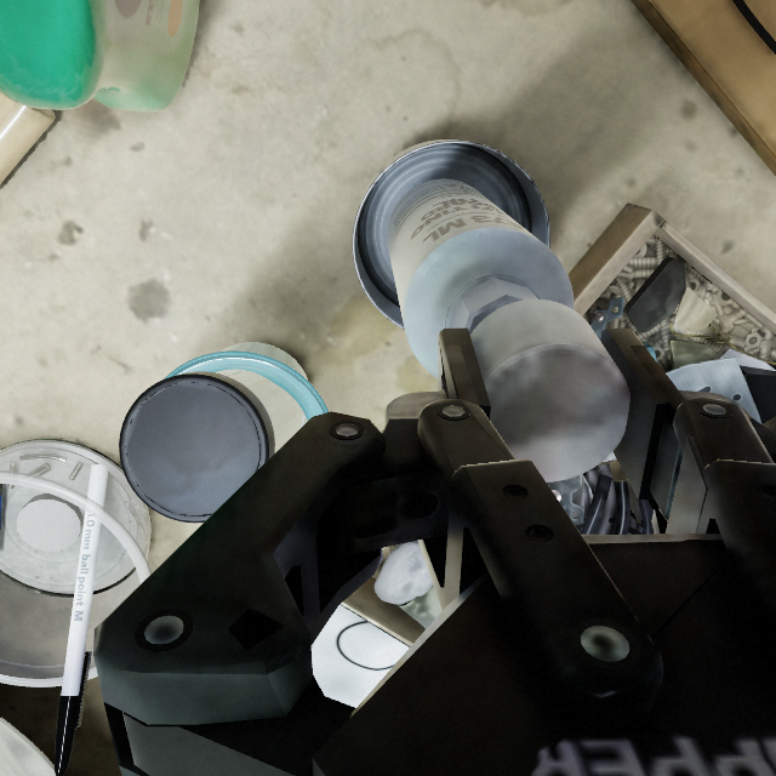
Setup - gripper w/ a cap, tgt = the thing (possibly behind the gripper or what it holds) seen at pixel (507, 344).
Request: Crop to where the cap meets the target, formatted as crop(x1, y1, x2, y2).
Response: crop(410, 210, 680, 480)
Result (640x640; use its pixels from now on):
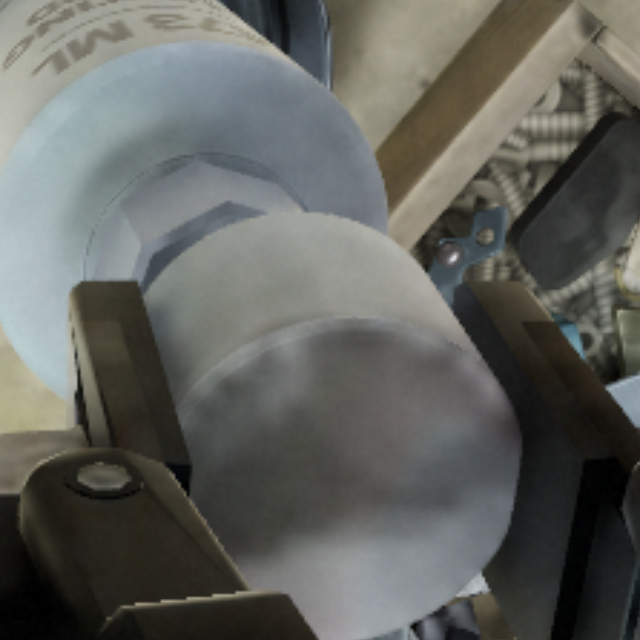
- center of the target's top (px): [232, 319]
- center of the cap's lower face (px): [283, 365]
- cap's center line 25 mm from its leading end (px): [336, 489]
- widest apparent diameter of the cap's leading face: 334 px
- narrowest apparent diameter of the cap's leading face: 290 px
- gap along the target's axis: 0.0231 m
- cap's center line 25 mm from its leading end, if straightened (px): [345, 463]
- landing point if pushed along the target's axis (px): [238, 295]

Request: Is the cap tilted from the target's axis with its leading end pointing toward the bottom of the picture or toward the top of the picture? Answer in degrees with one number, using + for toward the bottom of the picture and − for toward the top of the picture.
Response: -6

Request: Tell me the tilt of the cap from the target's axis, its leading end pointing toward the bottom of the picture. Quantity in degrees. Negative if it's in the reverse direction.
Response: -6

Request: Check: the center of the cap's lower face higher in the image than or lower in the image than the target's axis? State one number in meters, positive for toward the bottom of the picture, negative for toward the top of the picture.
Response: -0.0028

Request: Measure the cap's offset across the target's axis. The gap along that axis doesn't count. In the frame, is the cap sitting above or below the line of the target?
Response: Above
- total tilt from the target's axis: 6 deg
